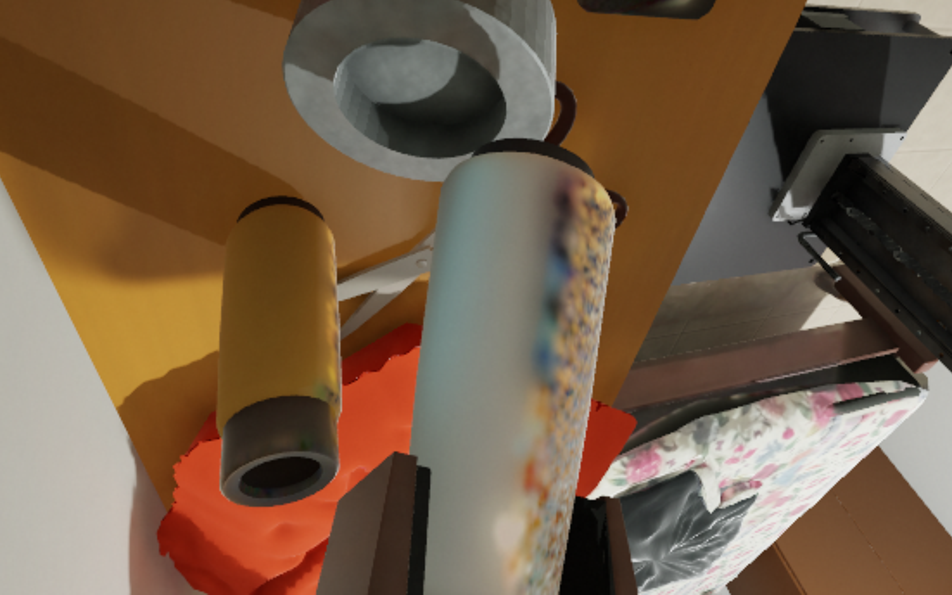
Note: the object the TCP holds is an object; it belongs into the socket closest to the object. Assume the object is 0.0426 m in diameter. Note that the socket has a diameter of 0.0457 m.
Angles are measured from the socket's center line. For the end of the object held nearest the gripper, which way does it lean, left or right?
left
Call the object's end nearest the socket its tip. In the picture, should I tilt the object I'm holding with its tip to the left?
Yes
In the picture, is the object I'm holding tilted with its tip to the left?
No
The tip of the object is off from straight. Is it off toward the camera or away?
toward
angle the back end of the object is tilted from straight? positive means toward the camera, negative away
-5°
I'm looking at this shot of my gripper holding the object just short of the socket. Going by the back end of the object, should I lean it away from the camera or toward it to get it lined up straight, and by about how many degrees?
Toward the camera, 5°
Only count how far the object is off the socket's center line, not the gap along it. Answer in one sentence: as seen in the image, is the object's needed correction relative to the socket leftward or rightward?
Its needed correction is leftward.
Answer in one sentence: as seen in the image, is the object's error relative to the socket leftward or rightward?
Its error is rightward.
